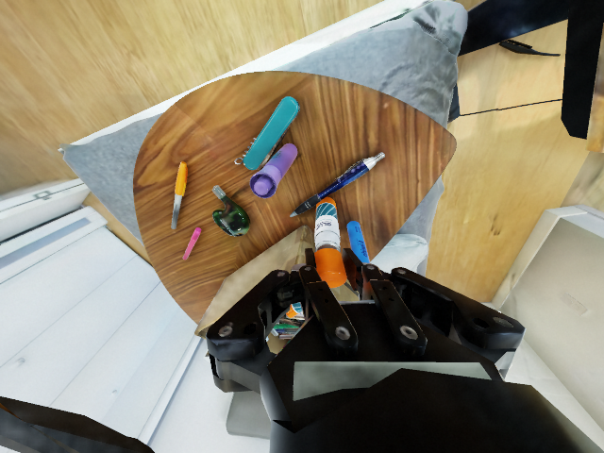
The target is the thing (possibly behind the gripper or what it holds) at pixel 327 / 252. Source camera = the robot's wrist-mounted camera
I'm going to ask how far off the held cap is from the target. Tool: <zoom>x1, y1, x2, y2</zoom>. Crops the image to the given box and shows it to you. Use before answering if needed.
<zoom>280, 190, 380, 290</zoom>
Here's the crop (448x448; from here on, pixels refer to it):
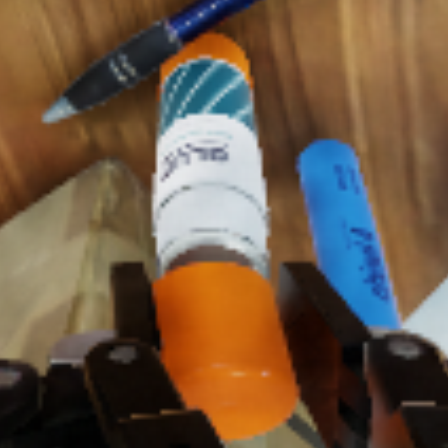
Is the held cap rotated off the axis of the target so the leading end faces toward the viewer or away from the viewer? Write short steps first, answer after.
If it were straight, the held cap would be seen about 44° from end-on
It's seen about 54° from end-on
Its tail end leans 54 - 44 = 10° away from the viewer, so its leading end points toward the viewer
So: toward
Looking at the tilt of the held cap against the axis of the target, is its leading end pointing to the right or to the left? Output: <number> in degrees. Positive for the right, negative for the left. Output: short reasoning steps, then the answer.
Leading end at (207, 301)
20 mm back along its center line: (220, 385)
If it were straight, that would be at (208, 375)
The difference has a component of 12.2 px to the right
At about 5.22 px/mm, that's 12.2 / 5.22 = 2.3 mm
Its tail end leans asin(2.3 / 20) = 7° that way, so its leading end points to the left
So: -7
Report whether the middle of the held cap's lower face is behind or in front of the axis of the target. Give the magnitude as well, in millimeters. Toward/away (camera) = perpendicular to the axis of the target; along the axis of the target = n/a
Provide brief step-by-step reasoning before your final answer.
Leading end at (207, 301), target at (213, 281)
Gap along the axis ≈ 4.3 mm
Pushed straight on, it lands at (207, 288)
Its miss has a component of 6.9 px away from the viewer
Scale that way ≈ 3.43 px/mm
Offset = 6.9 / 3.43 = 2.0 mm
So: 2.0 mm behind
